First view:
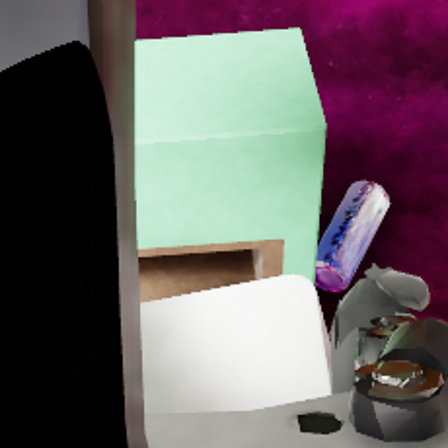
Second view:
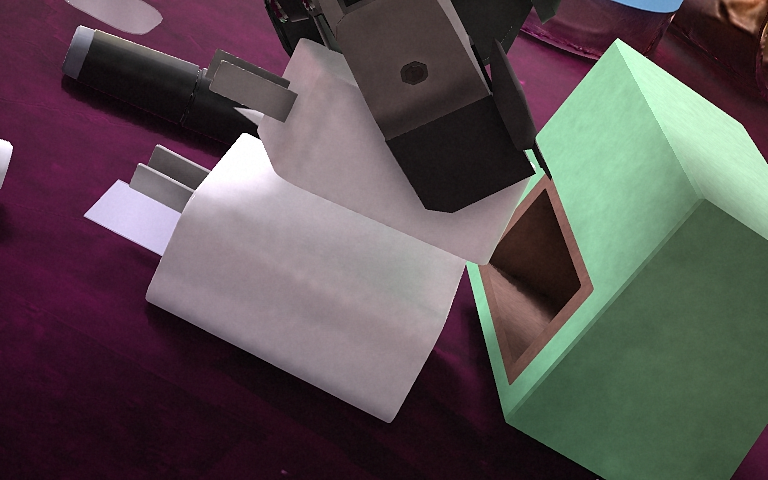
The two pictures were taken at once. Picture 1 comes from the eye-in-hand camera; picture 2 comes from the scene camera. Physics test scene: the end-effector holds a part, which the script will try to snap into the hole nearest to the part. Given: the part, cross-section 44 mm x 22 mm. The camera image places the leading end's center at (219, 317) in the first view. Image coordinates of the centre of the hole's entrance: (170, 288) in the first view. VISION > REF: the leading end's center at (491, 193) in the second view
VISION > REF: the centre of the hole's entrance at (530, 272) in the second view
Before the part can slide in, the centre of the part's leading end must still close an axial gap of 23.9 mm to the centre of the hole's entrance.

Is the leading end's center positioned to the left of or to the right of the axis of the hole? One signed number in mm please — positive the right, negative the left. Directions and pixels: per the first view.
11

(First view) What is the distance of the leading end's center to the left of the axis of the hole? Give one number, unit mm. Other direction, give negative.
-11

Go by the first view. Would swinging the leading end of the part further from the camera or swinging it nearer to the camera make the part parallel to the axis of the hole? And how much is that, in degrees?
8 deg further

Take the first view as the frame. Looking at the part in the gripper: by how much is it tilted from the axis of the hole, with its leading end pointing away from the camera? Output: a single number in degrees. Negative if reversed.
-8

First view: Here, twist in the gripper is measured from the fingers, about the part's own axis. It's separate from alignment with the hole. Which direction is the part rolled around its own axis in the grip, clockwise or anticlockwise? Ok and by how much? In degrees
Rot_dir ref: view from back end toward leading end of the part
11 deg anticlockwise

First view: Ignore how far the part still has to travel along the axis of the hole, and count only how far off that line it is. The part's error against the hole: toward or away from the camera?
Toward

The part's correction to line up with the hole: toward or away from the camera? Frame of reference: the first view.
Away

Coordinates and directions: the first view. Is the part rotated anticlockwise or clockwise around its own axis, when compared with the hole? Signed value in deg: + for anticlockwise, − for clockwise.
13

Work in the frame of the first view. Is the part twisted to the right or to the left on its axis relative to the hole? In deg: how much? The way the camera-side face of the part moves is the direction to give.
13 deg left
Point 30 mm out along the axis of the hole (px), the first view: (175, 384)
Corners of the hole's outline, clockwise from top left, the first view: (73, 261), (262, 248), (261, 313), (86, 326)
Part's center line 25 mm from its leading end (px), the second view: (384, 145)
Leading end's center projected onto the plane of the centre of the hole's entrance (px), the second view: (579, 248)
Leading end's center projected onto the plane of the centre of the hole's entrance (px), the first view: (211, 243)
